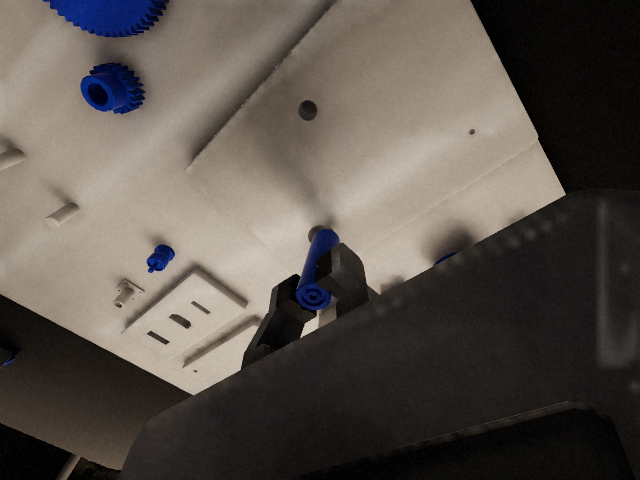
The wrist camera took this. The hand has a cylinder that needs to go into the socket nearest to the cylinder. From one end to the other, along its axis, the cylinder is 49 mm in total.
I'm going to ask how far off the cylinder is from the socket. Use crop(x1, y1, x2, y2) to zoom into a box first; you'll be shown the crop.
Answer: crop(270, 200, 400, 330)
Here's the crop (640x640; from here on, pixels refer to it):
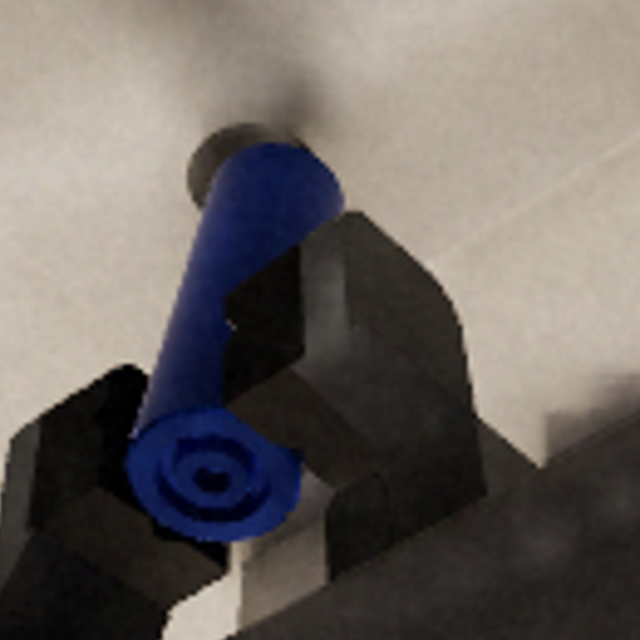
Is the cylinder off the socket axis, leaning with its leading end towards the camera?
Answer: No
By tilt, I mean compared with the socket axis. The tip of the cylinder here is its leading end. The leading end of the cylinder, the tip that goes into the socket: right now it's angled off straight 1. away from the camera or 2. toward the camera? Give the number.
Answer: 1
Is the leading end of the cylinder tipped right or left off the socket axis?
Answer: Right
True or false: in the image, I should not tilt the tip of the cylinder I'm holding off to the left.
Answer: False
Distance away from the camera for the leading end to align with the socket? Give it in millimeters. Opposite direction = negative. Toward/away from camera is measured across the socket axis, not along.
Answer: 3.5
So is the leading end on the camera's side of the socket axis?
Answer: Yes
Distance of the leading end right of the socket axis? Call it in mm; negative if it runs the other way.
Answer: 3.0
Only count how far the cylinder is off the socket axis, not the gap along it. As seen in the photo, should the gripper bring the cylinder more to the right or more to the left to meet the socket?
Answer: It should bring it more to the left.
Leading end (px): [277, 200]
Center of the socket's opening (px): [254, 181]
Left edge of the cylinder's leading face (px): [210, 191]
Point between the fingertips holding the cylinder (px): [227, 347]
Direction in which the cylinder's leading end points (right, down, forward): [0.14, -0.51, 0.85]
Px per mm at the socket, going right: 8.0
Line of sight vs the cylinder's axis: 32°
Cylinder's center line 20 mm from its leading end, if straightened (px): [266, 308]
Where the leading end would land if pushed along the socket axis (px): [280, 160]
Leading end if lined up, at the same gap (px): [249, 221]
